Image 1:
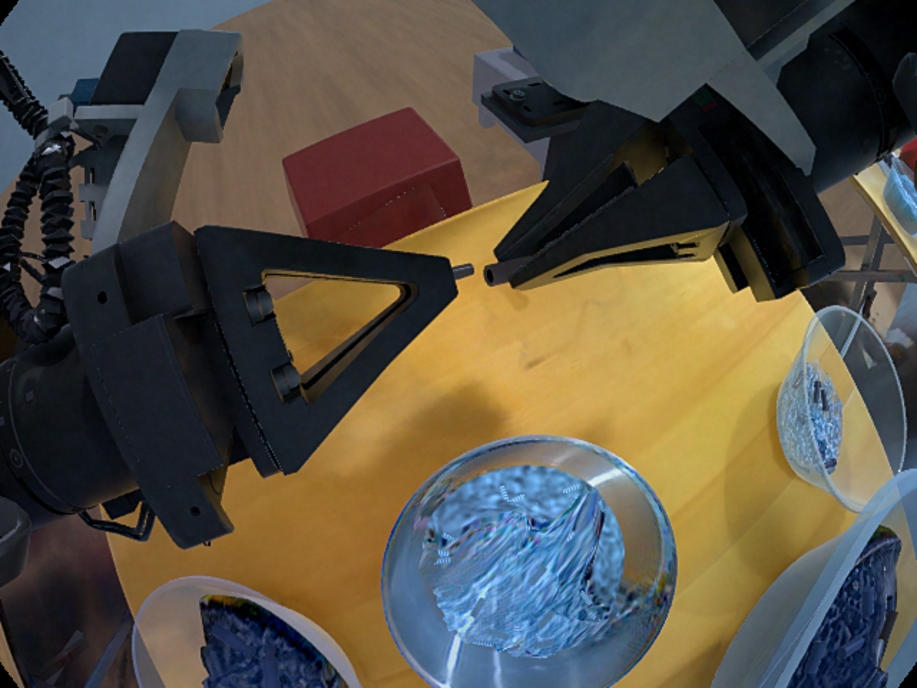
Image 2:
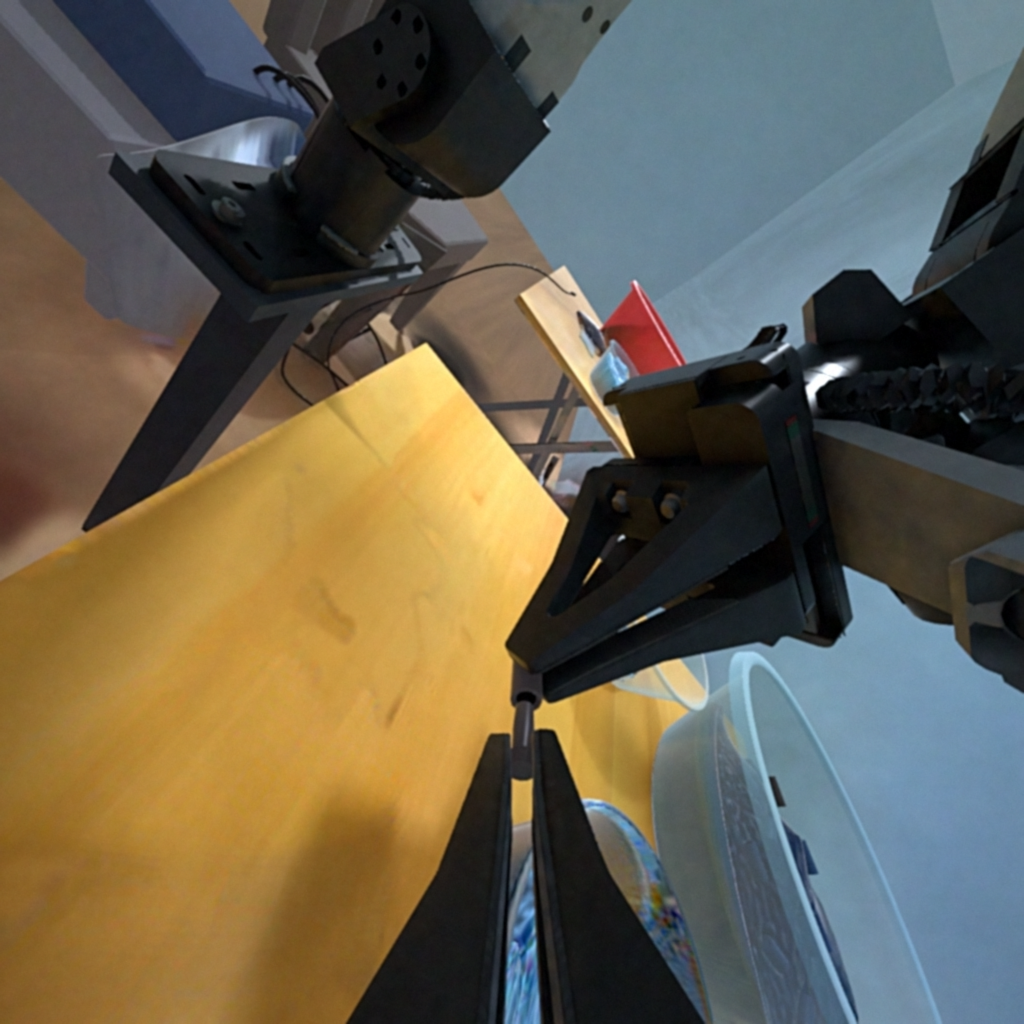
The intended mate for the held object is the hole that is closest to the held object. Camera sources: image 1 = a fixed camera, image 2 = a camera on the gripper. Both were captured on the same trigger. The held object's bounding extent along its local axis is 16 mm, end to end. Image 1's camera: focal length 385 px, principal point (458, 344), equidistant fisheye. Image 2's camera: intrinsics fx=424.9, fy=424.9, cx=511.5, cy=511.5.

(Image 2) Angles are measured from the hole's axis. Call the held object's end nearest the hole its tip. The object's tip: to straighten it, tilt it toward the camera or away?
Away, by 2.8°.
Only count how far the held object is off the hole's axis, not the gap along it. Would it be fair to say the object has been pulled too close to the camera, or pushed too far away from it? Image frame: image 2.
pulled
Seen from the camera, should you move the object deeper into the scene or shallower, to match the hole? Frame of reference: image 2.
Deeper
